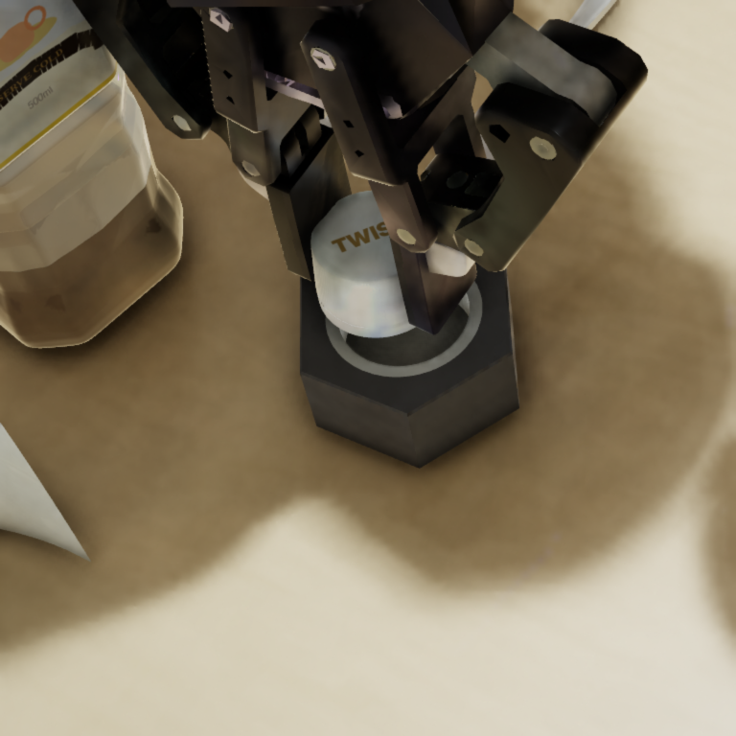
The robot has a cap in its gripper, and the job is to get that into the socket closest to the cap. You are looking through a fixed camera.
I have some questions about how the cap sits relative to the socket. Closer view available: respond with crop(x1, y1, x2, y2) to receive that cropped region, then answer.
crop(240, 150, 590, 500)
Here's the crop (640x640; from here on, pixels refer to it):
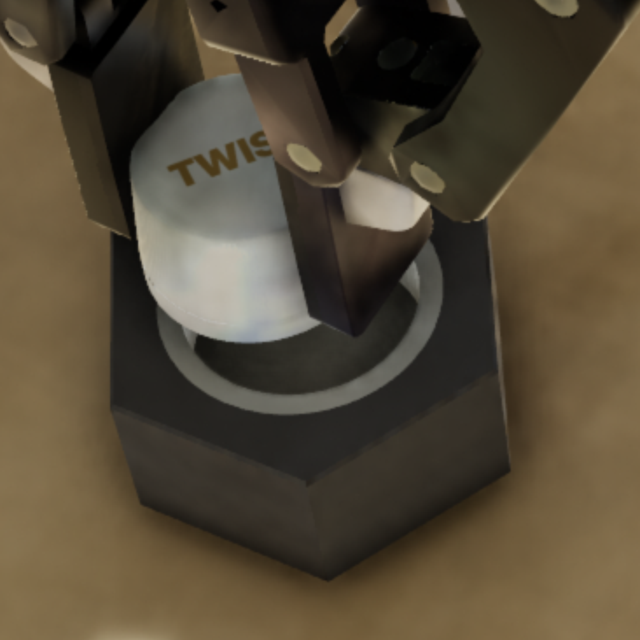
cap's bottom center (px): [258, 250]
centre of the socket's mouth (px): [299, 295]
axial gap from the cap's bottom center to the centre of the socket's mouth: 4 mm
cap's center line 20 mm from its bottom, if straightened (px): [238, 164]
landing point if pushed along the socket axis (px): [261, 265]
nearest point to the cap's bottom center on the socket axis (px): [295, 280]
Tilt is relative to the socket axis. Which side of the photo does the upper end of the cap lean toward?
The right.
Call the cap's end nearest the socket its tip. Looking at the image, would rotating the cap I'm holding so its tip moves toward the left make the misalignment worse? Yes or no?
Yes
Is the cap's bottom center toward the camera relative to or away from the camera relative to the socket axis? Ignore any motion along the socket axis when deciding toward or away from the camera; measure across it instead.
away
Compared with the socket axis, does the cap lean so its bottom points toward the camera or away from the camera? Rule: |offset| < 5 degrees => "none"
none
